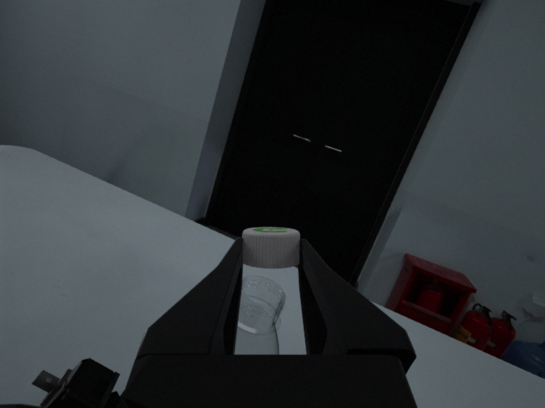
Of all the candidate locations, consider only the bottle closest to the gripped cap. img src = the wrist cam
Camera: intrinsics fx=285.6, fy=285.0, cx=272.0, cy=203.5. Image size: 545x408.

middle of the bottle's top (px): x=262, y=289
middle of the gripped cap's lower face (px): x=270, y=261
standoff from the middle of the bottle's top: 17.6 mm
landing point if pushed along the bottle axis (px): x=260, y=288
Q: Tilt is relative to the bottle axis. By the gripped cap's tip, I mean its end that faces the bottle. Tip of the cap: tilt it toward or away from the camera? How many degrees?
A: Away, 11°
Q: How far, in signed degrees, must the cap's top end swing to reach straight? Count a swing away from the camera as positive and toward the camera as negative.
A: -11°
